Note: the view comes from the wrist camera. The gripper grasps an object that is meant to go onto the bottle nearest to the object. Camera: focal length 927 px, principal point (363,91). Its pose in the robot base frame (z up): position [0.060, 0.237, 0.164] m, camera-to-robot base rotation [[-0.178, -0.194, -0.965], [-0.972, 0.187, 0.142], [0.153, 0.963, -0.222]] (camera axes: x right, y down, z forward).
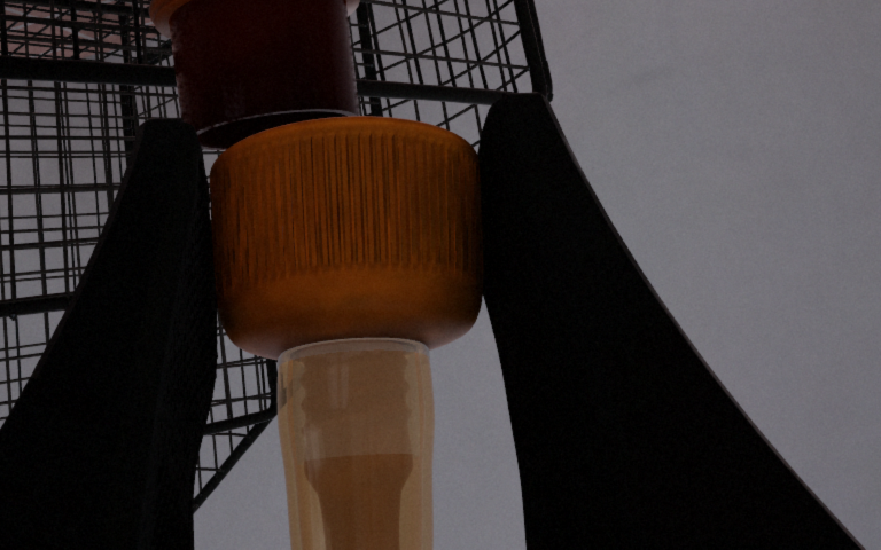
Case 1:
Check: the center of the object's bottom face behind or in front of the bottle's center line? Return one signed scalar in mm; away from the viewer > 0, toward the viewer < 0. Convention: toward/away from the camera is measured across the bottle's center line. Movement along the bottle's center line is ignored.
-14.2

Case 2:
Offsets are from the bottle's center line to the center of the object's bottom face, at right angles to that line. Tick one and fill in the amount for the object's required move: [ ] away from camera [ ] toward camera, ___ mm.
Away from camera, 14.2 mm

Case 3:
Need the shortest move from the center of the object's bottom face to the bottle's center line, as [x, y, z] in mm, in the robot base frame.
[-12.0, 11.3, 0.0]

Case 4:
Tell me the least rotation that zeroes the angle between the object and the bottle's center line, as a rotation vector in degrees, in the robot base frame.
[3, -14, 0]

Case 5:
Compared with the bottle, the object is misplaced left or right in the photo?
Right

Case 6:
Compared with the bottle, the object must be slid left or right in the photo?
Left

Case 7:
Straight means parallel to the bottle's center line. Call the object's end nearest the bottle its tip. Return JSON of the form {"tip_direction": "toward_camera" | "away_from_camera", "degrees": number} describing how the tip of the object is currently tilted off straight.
{"tip_direction": "away_from_camera", "degrees": 13}

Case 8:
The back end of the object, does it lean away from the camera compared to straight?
No

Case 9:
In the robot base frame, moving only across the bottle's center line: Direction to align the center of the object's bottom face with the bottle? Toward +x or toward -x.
-x

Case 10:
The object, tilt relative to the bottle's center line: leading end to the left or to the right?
Right

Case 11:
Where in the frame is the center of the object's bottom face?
(344,170)

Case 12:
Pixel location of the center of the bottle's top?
(273,131)

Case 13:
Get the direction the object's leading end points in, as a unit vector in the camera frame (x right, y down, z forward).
[-0.06, -0.90, 0.44]

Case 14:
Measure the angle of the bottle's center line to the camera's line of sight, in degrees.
79

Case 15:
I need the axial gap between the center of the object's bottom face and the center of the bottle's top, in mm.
8.9

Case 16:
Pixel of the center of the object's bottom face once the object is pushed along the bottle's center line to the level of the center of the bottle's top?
(334,99)
